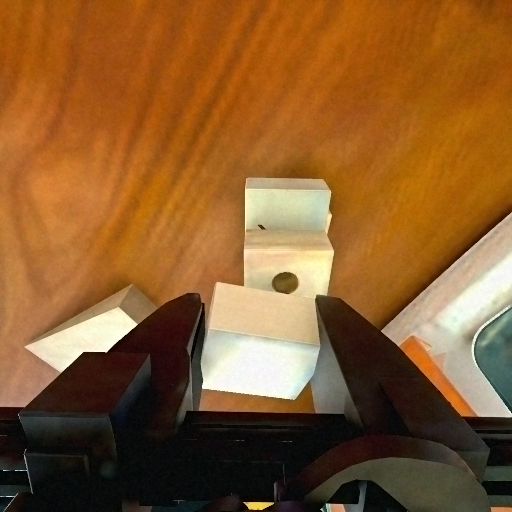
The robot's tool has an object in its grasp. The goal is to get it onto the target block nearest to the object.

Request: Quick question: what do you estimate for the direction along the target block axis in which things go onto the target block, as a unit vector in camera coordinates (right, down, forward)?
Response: [0.01, -0.51, 0.86]
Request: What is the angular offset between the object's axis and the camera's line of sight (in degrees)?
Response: 53 degrees
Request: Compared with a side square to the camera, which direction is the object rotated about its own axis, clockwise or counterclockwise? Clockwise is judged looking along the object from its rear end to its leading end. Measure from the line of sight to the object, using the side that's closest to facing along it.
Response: Clockwise
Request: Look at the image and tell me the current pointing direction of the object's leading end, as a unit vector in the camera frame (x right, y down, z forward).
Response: [0.01, -0.65, 0.76]
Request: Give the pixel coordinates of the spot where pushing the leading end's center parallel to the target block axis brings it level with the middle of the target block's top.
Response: x=258, y=286
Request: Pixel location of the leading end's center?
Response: x=258, y=322
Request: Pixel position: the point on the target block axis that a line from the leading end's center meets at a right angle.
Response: x=291, y=320
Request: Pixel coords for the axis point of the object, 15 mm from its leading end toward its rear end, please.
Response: x=258, y=368
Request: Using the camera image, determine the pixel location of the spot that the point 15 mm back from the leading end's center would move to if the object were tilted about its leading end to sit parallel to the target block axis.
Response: x=258, y=362
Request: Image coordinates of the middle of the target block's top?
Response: x=286, y=285
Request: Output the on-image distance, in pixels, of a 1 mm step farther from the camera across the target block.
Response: 2.3
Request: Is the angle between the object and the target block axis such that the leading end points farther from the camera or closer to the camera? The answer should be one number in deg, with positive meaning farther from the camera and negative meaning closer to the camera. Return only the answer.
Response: -10
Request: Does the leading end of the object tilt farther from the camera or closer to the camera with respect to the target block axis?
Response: Closer
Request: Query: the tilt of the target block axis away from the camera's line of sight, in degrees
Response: 37 degrees
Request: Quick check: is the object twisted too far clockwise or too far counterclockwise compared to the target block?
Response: clockwise
